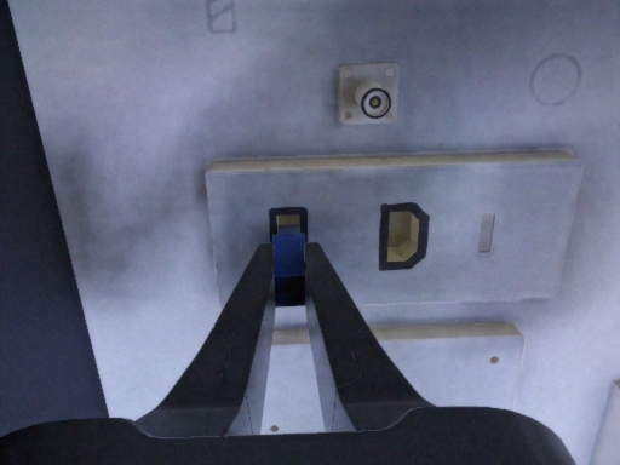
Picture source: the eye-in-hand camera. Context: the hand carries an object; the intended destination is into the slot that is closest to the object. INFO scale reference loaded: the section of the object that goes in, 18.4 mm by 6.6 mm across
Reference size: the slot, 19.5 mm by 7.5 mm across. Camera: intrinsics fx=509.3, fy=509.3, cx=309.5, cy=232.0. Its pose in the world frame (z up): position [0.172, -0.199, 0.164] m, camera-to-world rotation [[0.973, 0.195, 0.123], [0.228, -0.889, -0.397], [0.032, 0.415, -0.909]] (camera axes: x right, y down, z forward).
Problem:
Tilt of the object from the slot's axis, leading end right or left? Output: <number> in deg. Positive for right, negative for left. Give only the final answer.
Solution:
-0.7
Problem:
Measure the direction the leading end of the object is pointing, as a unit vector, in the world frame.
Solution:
[-0.01, 0.00, -1.00]
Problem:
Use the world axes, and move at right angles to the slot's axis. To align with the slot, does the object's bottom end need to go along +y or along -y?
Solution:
+y
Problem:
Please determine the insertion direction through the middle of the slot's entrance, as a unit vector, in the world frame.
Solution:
[0.00, 0.00, -1.00]
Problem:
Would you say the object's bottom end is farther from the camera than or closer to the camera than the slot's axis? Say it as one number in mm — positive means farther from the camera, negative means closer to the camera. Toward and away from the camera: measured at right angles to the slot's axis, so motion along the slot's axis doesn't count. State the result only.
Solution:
+2.8
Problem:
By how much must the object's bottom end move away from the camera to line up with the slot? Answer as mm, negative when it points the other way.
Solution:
-2.8
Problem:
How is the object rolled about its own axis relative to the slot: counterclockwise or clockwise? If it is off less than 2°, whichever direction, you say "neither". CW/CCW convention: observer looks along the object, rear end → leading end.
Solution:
neither
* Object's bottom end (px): (289, 250)
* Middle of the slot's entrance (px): (289, 242)
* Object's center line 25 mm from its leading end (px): (290, 290)
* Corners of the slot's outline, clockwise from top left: (276, 215), (300, 214), (301, 268), (279, 269)
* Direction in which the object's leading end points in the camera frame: [-0.05, -0.42, 0.91]
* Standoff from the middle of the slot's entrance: 0.1 mm
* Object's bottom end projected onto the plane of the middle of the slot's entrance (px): (289, 250)
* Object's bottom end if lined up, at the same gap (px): (289, 242)
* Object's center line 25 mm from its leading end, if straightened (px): (289, 290)
